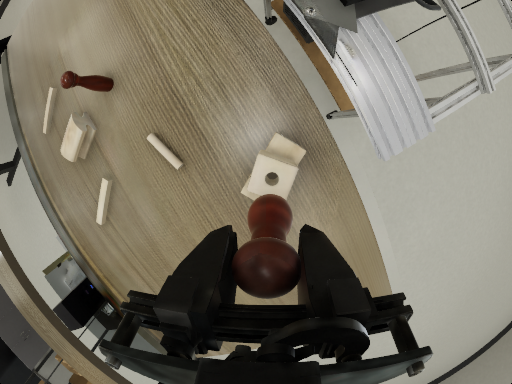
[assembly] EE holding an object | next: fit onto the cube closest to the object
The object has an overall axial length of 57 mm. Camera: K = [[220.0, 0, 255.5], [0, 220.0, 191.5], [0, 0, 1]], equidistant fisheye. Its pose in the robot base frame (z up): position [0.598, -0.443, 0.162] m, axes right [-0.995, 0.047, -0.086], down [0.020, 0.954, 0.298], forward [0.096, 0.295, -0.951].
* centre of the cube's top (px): x=271, y=179
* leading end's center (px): x=270, y=212
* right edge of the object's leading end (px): x=291, y=213
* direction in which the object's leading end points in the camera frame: [0.09, -0.40, 0.91]
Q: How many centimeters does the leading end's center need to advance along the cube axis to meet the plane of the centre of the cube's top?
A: Hard to tell when looking along the axis: roughly 3.1 to 4.8 cm. A side view would help.
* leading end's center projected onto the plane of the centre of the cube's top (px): x=271, y=194
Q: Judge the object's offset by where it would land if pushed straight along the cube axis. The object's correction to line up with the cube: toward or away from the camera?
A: Toward
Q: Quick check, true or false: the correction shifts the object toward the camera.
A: True
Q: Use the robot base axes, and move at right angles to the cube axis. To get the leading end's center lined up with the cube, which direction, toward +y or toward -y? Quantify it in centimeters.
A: 1.1 cm -y
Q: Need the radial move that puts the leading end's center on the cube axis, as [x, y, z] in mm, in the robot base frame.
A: [-0.6, -10.9, 0.0]
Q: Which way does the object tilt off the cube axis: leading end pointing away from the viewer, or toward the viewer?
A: toward
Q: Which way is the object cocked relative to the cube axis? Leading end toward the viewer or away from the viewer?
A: toward
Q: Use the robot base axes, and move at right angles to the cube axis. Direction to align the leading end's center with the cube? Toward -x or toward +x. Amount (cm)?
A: 0.1 cm -x
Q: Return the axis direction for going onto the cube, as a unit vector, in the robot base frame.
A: [0.00, 0.00, -1.00]
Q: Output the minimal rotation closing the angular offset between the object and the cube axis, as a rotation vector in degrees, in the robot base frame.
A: [6, 0, 0]
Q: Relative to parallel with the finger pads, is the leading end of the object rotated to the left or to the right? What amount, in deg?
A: 2 deg right
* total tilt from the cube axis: 6 deg
